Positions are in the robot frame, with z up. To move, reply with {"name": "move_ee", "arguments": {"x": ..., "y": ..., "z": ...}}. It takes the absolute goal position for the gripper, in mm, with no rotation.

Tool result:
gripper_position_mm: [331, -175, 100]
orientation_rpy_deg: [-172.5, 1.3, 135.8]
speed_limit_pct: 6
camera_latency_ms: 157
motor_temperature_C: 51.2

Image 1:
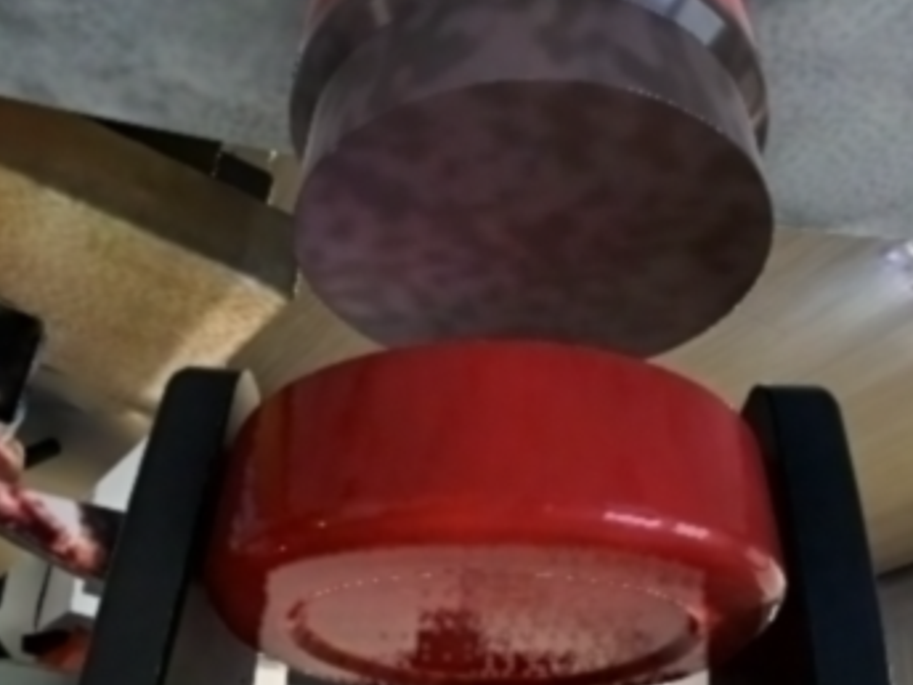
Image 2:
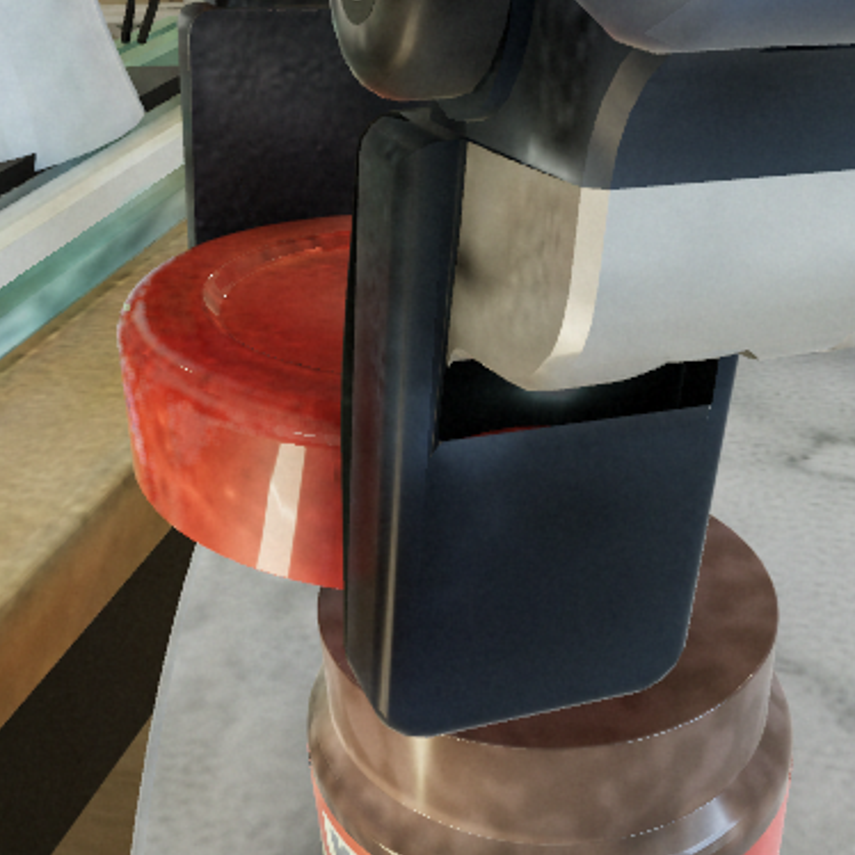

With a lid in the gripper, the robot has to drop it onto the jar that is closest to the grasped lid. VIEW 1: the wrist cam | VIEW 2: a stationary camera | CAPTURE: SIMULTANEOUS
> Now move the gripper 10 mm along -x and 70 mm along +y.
{"name": "move_ee", "arguments": {"x": 321, "y": -105, "z": 100}}
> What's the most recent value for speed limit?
6%
